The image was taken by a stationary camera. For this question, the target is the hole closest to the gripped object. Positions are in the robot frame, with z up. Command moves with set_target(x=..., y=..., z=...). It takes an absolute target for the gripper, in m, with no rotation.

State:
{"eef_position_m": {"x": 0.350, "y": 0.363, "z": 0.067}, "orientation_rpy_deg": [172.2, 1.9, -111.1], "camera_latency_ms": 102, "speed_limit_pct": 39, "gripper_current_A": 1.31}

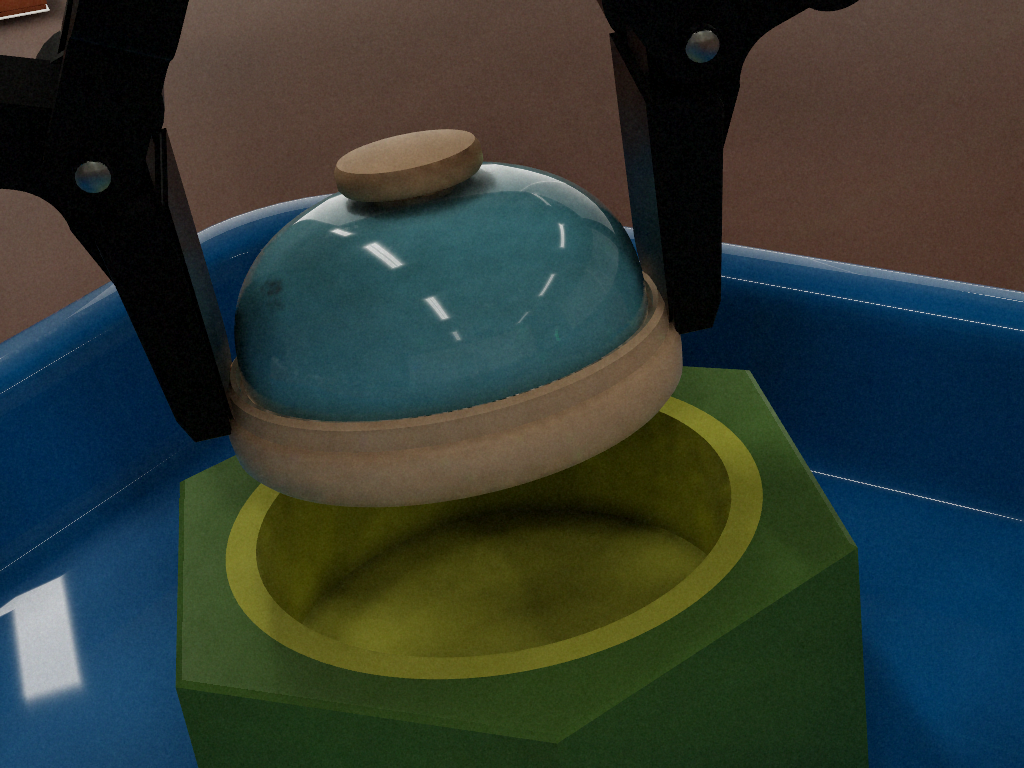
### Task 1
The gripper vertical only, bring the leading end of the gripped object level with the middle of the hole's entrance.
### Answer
set_target(x=0.350, y=0.363, z=0.050)
